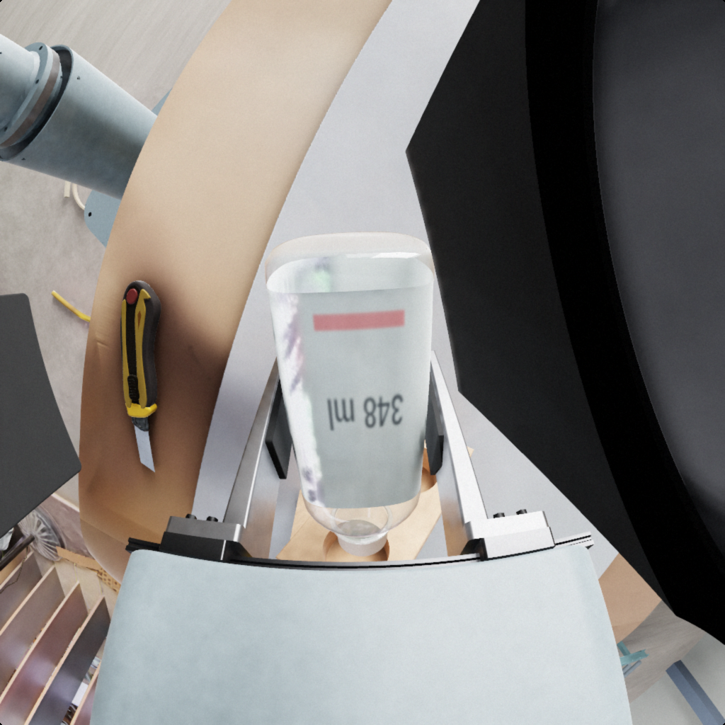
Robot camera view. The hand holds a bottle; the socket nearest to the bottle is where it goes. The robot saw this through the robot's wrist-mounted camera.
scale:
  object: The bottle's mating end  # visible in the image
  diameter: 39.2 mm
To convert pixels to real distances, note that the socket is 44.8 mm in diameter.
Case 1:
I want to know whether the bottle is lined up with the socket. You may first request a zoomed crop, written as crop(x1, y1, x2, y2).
crop(260, 330, 560, 630)
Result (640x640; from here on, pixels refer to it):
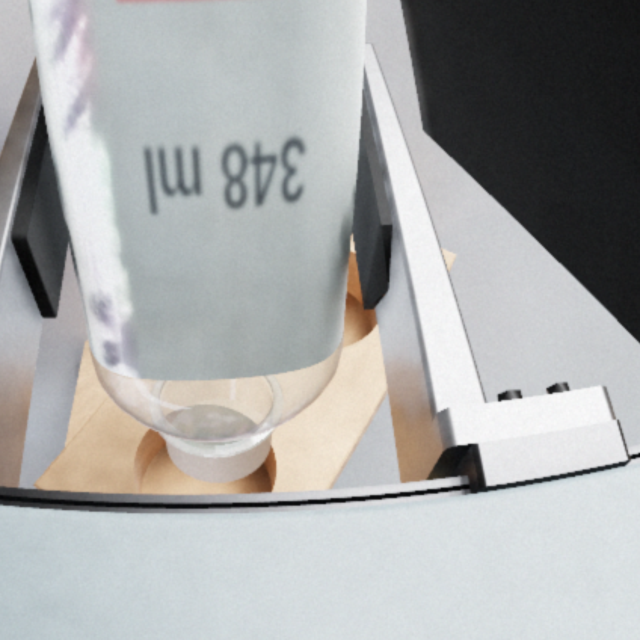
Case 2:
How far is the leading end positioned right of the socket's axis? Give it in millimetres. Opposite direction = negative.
5
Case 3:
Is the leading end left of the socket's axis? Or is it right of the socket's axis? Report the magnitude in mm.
Right, 5 mm
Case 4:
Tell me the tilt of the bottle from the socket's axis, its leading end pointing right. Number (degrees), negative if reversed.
1
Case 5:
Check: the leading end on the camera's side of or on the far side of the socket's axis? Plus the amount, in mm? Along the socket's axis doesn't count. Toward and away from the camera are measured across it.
Far side, 8 mm
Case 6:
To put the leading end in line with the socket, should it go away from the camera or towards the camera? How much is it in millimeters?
Towards, 8 mm
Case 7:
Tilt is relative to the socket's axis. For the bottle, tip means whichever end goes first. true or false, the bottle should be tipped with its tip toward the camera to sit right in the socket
false
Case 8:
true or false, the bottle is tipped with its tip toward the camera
true
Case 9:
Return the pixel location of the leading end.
(218, 439)
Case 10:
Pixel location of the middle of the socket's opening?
(204, 467)
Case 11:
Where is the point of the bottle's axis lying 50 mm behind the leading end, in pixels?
(212, 336)
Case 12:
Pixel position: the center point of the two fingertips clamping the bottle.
(206, 98)
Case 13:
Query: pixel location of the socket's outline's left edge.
(133, 469)
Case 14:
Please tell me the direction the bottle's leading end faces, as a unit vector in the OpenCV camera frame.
[0.03, 0.88, 0.47]
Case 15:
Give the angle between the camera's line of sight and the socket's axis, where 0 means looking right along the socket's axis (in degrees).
18°
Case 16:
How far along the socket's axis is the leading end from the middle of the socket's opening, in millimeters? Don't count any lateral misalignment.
6 mm
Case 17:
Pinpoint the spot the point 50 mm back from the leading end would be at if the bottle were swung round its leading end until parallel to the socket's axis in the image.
(217, 375)
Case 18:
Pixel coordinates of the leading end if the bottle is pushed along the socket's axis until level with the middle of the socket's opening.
(218, 445)
